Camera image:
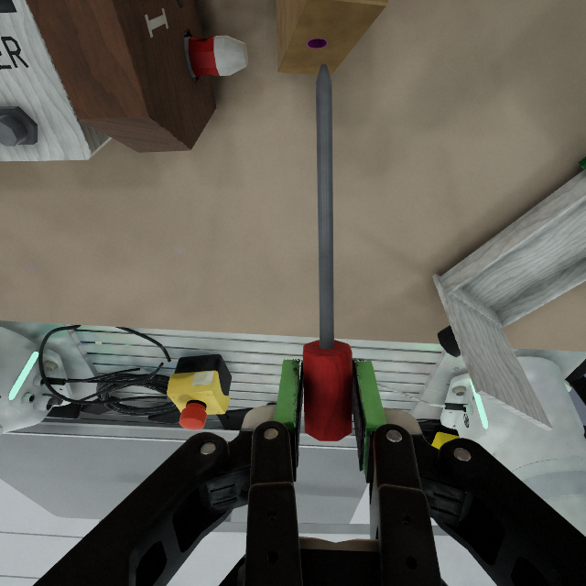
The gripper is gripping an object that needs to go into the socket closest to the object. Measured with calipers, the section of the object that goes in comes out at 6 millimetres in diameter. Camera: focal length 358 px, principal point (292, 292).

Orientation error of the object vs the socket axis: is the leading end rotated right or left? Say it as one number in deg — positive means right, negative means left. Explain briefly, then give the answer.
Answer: Leading end at (323, 64)
50 mm back along its center line: (325, 207)
If it were straight, that would be at (323, 207)
The difference has a component of 1.4 px right
At about 2.59 px/mm, that's 1.4 / 2.59 = 0.5 mm
Its rear end leans asin(0.5 / 50) = 1° that way, so its leading end points left
Answer: -1
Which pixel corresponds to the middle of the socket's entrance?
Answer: (317, 43)
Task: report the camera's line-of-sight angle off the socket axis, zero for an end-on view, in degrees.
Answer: 67°
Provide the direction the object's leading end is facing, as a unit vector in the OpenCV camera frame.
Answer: [-0.03, -0.98, -0.18]
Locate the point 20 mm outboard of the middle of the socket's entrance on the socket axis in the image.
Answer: (317, 104)
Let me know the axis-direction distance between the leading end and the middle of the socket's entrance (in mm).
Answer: 6.3 mm
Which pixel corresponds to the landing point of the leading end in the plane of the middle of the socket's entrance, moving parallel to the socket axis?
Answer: (323, 45)
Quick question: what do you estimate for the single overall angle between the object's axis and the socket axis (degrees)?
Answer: 1°
